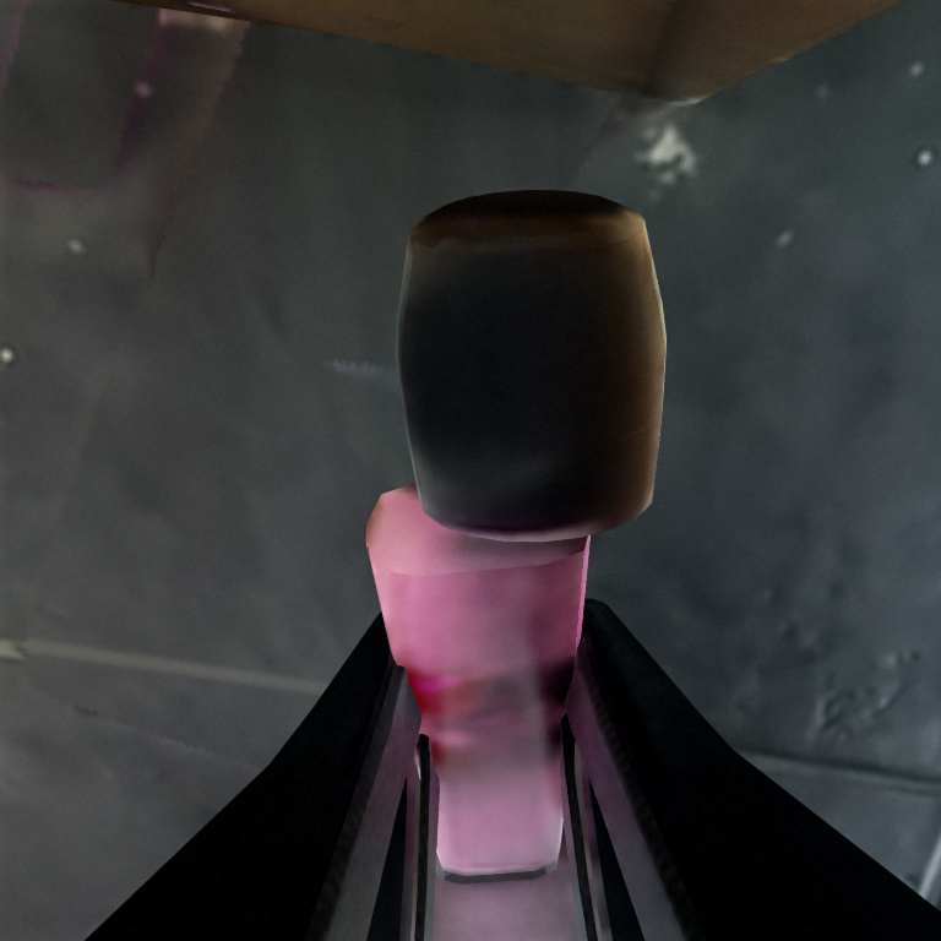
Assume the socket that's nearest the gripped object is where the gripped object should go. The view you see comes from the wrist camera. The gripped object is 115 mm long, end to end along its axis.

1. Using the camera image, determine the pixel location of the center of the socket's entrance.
(494,841)
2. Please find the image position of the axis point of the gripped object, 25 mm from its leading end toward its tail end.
(493,779)
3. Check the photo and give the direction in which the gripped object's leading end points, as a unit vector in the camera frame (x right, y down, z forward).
[0.05, 0.67, 0.74]
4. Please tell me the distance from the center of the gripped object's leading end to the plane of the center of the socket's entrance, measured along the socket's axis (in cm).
0.11
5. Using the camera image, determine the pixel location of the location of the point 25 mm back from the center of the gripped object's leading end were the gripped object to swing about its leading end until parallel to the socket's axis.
(496,768)
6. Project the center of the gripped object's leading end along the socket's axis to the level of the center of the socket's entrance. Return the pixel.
(498,841)
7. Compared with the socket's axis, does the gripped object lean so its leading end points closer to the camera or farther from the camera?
Farther
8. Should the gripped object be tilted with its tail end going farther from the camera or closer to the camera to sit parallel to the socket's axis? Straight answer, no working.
Farther
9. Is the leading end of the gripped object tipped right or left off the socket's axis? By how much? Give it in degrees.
1° right
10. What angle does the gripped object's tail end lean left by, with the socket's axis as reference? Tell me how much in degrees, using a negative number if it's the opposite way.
1
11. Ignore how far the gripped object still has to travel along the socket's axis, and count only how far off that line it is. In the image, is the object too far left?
No
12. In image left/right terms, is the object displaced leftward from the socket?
No
